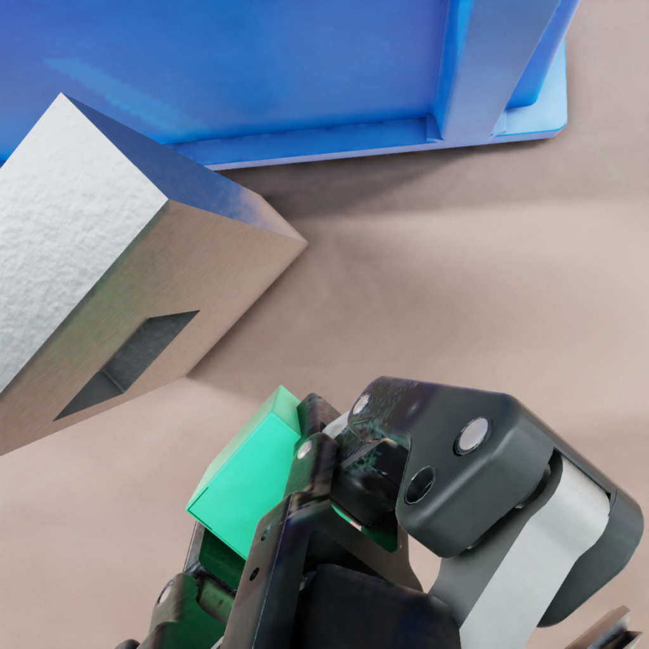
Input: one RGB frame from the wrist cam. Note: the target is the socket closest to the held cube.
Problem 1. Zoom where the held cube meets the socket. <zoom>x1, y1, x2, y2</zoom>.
<zoom>0, 240, 380, 620</zoom>
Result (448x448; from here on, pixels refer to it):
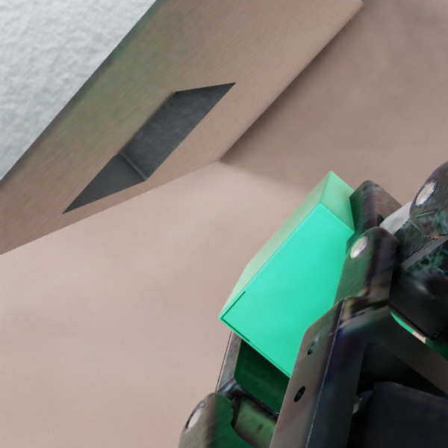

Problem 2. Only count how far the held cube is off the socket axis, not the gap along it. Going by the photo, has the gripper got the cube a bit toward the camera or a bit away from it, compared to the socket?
A bit away from the camera, 3.1 mm.

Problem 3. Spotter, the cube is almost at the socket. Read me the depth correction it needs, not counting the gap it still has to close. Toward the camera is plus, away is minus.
+3.1 mm

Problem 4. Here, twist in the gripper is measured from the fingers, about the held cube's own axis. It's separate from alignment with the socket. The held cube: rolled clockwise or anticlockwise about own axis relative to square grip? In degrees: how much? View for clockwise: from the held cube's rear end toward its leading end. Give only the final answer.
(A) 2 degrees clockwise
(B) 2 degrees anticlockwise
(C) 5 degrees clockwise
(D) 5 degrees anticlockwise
C

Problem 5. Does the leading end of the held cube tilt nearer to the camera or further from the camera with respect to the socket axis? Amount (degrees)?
6 degrees nearer

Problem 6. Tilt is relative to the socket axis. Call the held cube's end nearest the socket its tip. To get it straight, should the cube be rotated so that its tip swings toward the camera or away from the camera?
Away from the camera

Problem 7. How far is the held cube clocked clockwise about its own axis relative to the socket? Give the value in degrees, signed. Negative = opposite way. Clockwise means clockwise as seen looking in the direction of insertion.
6

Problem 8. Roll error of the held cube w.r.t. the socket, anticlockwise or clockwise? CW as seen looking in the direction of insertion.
Clockwise

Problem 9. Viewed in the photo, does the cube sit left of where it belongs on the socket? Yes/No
No
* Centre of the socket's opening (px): [156, 142]
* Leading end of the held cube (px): [279, 236]
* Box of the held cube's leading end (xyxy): [216, 169, 330, 318]
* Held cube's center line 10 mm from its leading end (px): [309, 262]
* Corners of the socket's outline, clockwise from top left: [170, 92], [236, 82], [146, 180], [61, 214]
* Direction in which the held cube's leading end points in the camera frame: [-0.75, -0.66, -0.07]
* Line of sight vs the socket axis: 77 degrees
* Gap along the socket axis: 37.1 mm
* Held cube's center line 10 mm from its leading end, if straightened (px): [307, 266]
